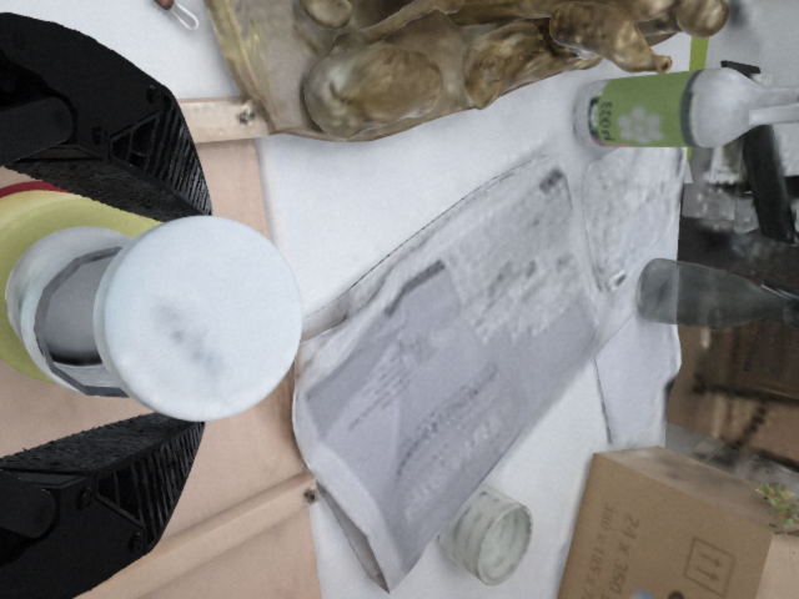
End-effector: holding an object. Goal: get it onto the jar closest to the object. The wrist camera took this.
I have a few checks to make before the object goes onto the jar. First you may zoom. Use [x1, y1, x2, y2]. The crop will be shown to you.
[0, 0, 460, 460]
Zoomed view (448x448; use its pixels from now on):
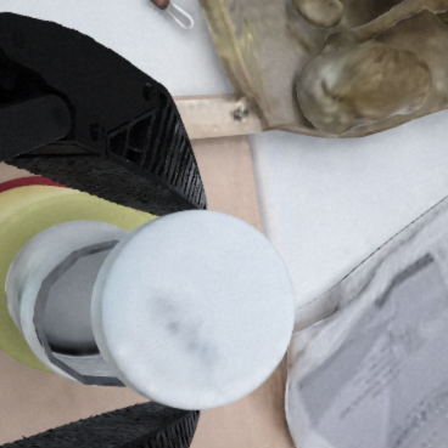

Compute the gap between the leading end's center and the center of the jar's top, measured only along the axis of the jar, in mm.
41 mm

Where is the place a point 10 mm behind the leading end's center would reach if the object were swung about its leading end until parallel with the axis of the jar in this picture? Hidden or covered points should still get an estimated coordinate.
(209, 316)

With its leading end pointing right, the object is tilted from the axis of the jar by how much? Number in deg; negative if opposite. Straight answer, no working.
-3

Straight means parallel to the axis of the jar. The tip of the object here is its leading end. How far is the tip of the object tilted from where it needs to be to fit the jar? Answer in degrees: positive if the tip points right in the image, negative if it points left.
-3°

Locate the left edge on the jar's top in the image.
(37, 331)

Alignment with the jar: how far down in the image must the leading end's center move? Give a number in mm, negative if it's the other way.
10

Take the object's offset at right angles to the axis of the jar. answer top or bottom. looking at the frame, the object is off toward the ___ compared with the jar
top

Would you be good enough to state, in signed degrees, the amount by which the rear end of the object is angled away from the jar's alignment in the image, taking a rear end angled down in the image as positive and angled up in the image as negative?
-12°

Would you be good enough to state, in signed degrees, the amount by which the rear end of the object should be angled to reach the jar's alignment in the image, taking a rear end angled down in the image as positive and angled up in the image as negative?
+12°

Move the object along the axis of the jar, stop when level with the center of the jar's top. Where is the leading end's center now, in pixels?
(152, 284)

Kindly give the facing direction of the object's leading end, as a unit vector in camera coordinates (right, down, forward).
[-0.67, 0.01, 0.74]

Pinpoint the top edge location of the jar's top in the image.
(114, 243)

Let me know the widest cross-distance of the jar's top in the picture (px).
162 px

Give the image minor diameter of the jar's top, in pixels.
140 px

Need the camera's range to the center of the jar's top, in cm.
22.2 cm

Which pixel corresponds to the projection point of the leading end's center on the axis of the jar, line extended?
(163, 347)

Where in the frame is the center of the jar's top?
(123, 316)

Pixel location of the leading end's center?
(196, 309)
